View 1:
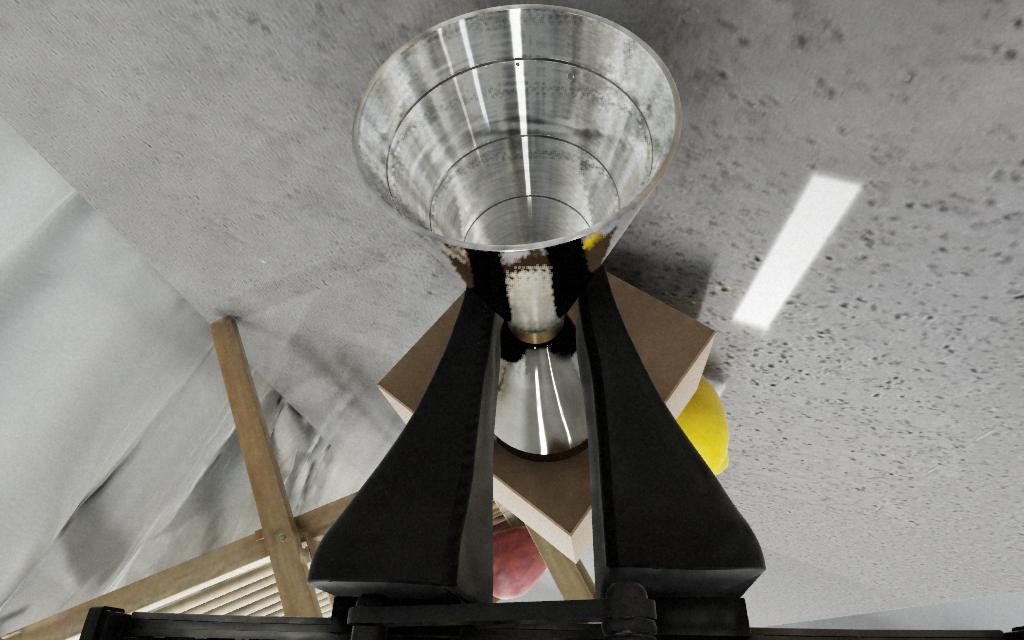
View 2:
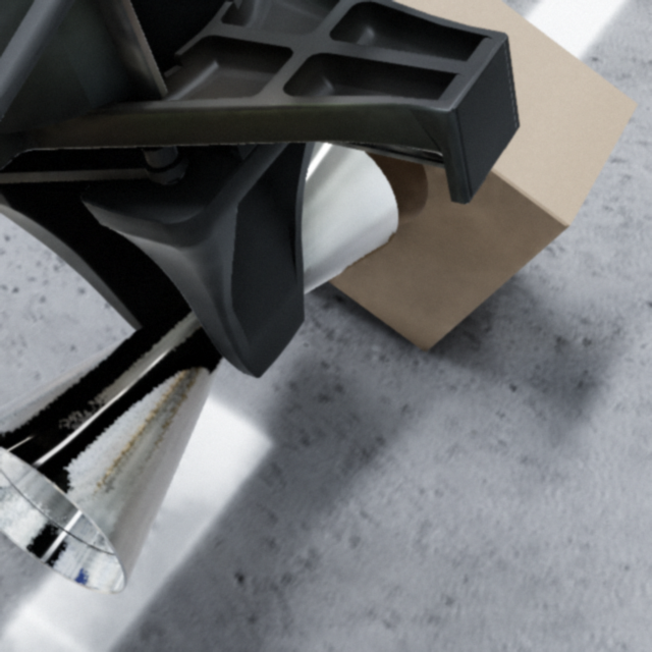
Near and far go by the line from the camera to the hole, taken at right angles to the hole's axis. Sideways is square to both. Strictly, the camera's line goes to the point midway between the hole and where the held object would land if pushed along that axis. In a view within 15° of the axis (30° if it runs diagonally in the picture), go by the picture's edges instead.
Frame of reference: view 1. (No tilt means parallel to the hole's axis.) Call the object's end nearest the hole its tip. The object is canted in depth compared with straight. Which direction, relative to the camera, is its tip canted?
Away from the camera
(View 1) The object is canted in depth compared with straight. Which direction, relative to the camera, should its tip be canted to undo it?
Toward the camera
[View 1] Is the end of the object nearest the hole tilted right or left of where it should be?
left
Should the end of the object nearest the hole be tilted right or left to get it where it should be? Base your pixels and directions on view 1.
right
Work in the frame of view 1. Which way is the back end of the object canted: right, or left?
It's canted right.
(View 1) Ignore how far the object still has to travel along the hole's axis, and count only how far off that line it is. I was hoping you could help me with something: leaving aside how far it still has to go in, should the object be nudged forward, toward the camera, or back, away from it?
back
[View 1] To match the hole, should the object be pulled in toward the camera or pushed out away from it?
Pushed out
